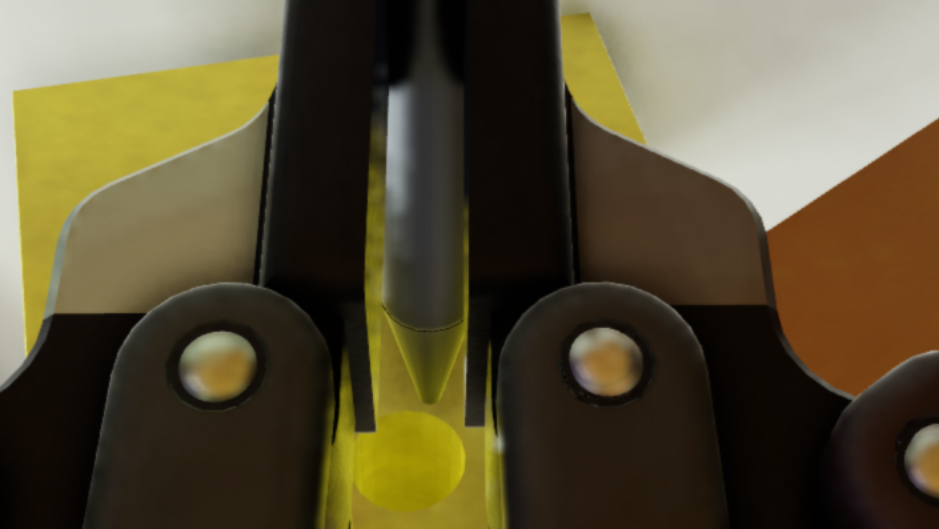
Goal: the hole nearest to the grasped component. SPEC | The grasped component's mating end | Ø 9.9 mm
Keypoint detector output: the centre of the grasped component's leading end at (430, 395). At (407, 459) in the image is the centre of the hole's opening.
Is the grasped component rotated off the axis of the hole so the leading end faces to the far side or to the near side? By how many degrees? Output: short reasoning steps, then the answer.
If it were straight, the grasped component would be seen about 34° from end-on
It's seen about 33° from end-on
Its rear end leans 34 - 33 = 1° to the near side, so its leading end points to the far side
Answer: 1° to the far side

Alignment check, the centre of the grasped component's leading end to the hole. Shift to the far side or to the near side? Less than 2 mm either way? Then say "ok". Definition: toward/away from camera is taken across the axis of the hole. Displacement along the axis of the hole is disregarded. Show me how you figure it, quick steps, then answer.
Leading end at (430, 395), hole at (407, 459)
Gap along the axis ≈ 3.3 mm
Pushed straight in, it lands at (430, 411)
Its miss has a component of 47.9 px to the far side
Scale that way ≈ 7.79 px/mm
Offset = 47.9 / 7.79 = 6.1 mm
Answer: near side

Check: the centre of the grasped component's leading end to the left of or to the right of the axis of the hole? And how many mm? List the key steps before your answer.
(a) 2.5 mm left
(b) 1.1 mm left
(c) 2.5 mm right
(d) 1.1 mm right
Leading end at (430, 395), hole at (407, 459)
Gap along the axis ≈ 3.3 mm
Pushed straight in, it lands at (430, 411)
Its miss has a component of 22.3 px right
Scale that way ≈ 9.08 px/mm
Offset = 22.3 / 9.08 = 2.5 mm
Answer: c

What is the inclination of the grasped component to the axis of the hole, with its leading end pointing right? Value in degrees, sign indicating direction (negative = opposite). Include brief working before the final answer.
Leading end at (430, 395)
50 mm back along its center line: (427, 75)
If it were straight, that would be at (434, 71)
The difference has a component of 6.4 px left
At about 11.65 px/mm, that's 6.4 / 11.65 = 0.5 mm
Its rear end leans asin(0.5 / 50) = 1° that way, so its leading end points right
Answer: +1

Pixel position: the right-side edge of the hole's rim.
(465, 458)

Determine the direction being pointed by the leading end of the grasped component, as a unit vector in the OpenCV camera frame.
[-0.07, 0.68, 0.73]
